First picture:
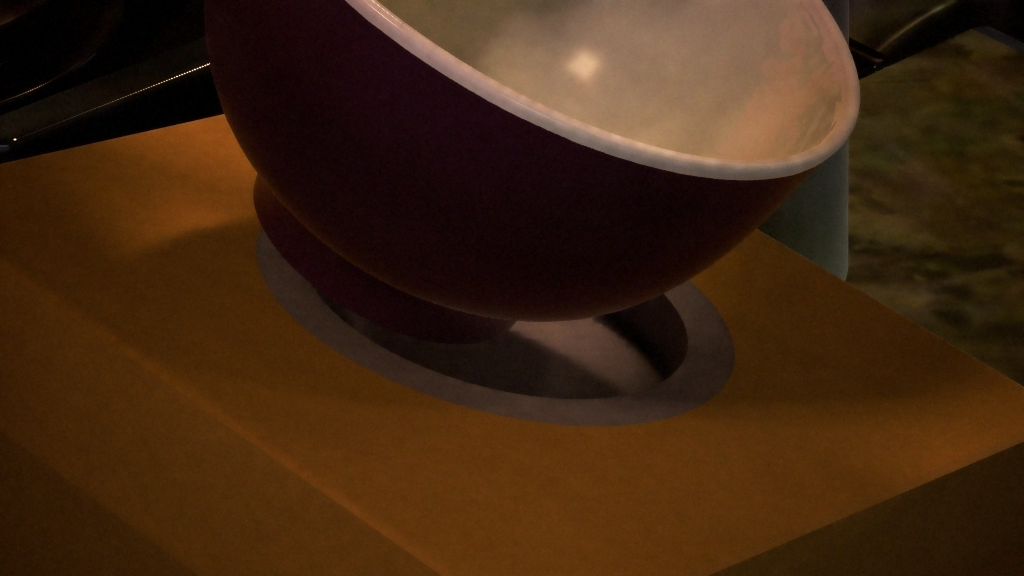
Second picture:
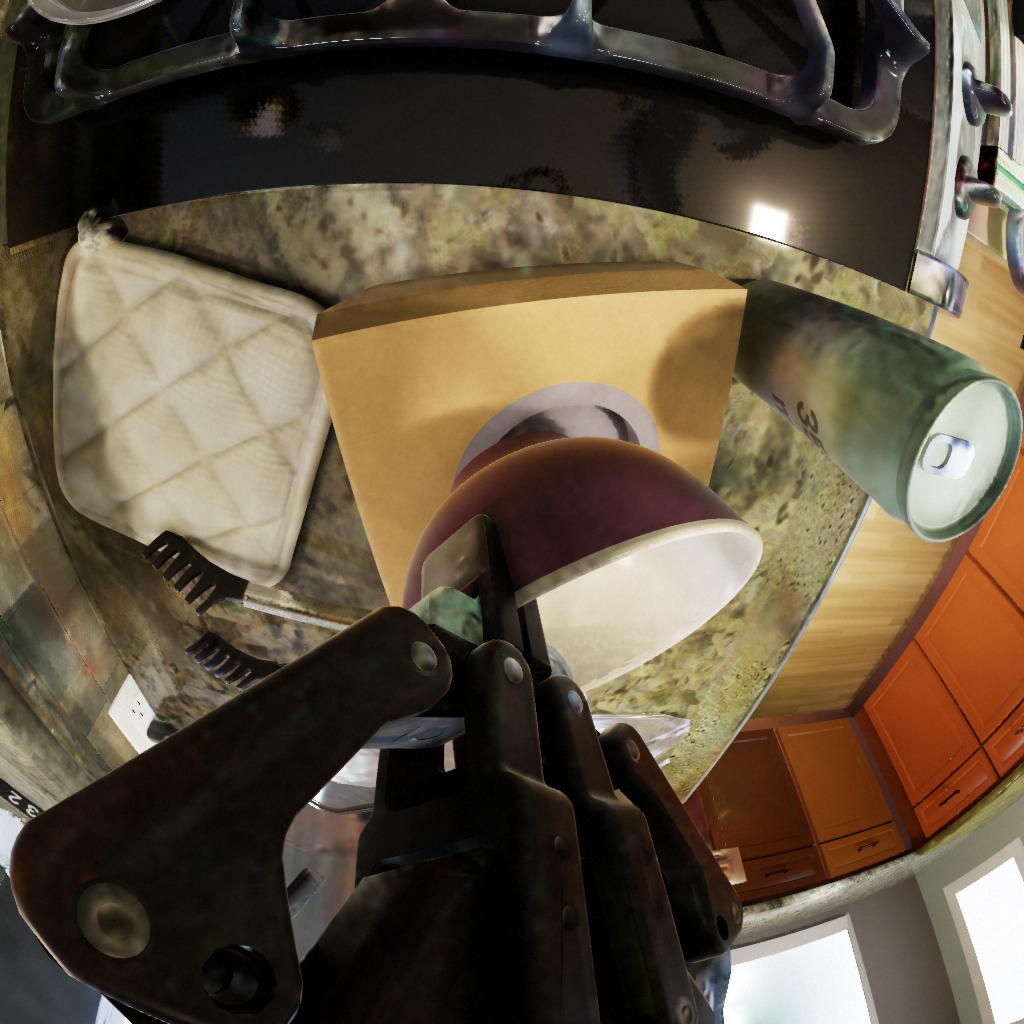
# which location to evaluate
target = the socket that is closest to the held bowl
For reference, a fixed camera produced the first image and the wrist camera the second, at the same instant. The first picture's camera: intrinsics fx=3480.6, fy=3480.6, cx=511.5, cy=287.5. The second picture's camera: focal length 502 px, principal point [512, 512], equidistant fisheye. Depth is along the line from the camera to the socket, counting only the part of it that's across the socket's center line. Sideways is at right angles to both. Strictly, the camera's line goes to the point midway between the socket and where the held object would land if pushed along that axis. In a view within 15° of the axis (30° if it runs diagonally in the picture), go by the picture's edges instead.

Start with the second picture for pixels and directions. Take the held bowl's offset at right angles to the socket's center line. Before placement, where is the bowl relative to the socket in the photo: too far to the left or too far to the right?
It's too far to the left.
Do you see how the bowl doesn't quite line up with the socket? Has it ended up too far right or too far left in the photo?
It's ended up too far left.
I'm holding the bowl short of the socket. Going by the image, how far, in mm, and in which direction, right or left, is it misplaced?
15 mm, left
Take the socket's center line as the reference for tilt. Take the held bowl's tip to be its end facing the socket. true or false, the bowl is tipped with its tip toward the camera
true
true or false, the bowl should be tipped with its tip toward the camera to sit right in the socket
false
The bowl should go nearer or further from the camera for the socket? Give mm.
Further, 18 mm.
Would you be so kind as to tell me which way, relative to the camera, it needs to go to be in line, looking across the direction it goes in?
Away from the camera
